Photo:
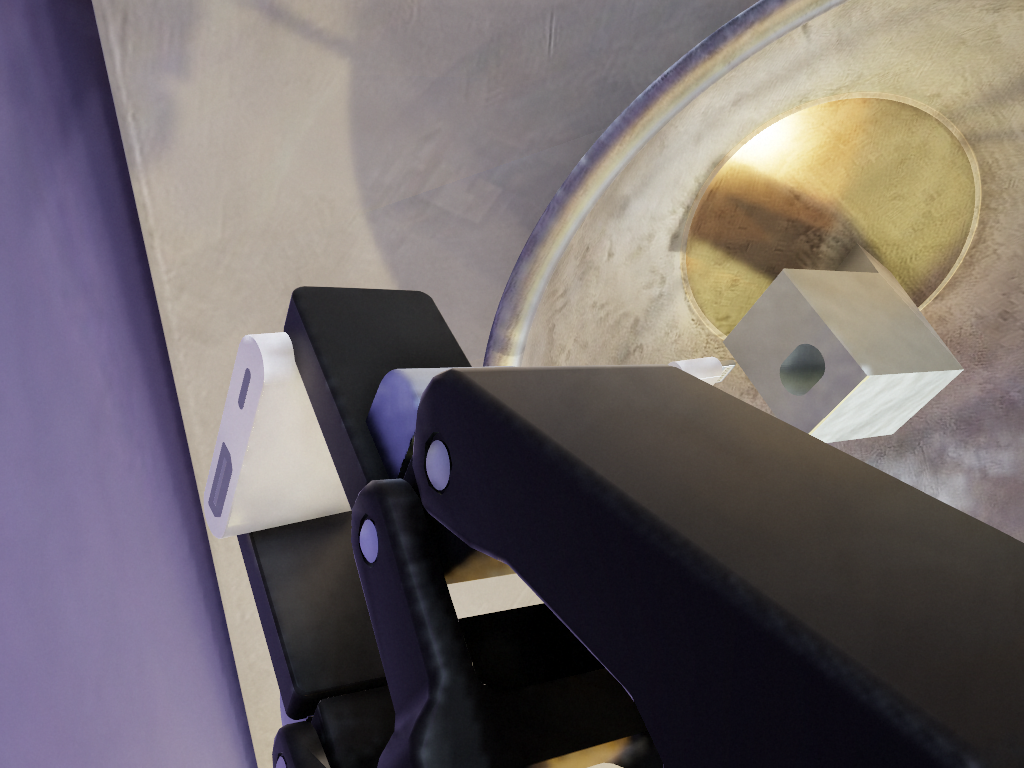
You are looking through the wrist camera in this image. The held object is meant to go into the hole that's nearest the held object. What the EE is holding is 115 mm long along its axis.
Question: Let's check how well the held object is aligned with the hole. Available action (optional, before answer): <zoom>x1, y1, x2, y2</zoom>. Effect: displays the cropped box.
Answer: <zoom>690, 270, 870, 450</zoom>
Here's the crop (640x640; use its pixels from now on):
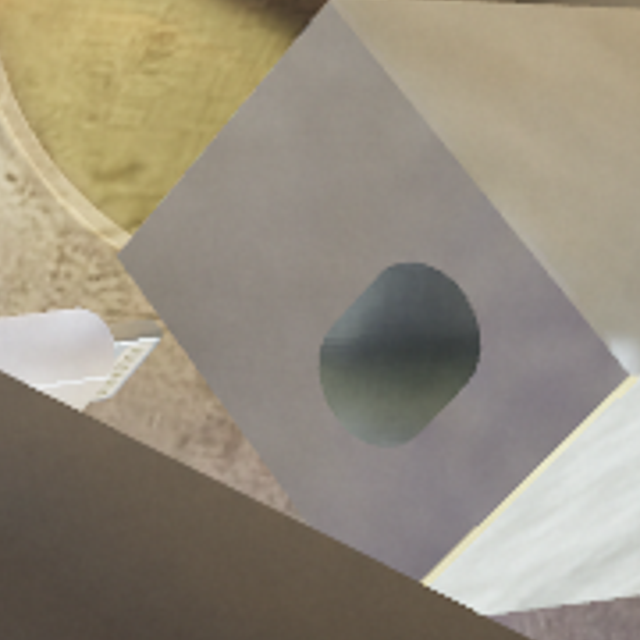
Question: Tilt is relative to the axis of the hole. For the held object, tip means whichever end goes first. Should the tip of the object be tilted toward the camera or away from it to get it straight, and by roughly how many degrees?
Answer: Toward the camera, 3.3°
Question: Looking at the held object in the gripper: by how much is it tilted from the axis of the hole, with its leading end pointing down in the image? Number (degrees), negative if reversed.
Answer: -3.5
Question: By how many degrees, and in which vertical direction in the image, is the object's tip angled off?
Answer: 3.5° up
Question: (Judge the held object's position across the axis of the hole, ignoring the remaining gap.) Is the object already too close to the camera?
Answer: No
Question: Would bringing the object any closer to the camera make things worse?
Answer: No
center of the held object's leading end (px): [134, 358]
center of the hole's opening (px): [397, 355]
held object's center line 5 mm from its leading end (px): [84, 366]
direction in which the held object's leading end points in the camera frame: [0.77, -0.10, 0.63]
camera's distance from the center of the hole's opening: 22.5 cm
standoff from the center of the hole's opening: 22 mm
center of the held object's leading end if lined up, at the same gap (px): [179, 367]
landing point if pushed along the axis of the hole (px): [352, 347]
